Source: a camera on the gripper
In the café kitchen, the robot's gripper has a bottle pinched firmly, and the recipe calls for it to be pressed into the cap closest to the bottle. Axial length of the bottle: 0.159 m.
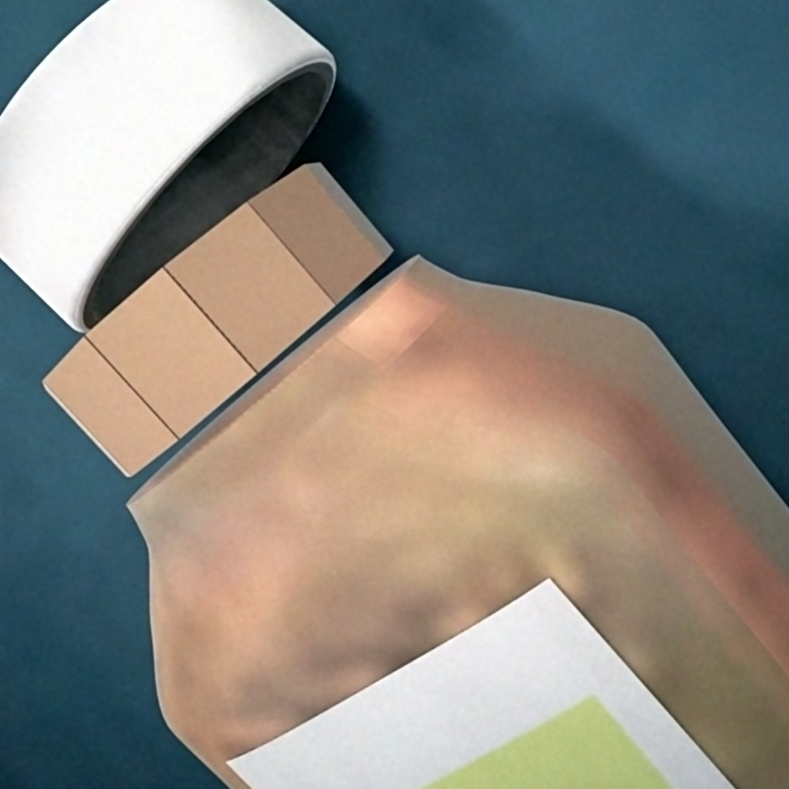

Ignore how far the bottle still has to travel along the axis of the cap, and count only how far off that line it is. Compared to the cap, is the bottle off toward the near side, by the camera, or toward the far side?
Toward the near side, 10 mm.
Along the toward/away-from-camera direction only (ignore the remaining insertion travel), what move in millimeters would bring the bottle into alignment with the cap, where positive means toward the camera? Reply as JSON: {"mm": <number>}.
{"mm": -10}
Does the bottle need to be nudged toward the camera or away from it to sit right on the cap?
Away from it
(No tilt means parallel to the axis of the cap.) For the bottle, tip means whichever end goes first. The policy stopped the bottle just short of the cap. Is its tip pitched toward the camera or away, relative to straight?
Its tip is pitched toward the camera.
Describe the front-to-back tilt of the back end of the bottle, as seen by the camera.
Leaning away from the camera
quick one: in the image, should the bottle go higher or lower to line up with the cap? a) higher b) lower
a
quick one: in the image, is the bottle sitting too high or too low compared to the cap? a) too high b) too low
b
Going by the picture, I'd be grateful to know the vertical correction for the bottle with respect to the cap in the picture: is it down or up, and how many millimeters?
Up, 8 mm
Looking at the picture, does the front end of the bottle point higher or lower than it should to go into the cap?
higher
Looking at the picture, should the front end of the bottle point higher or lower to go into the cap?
lower
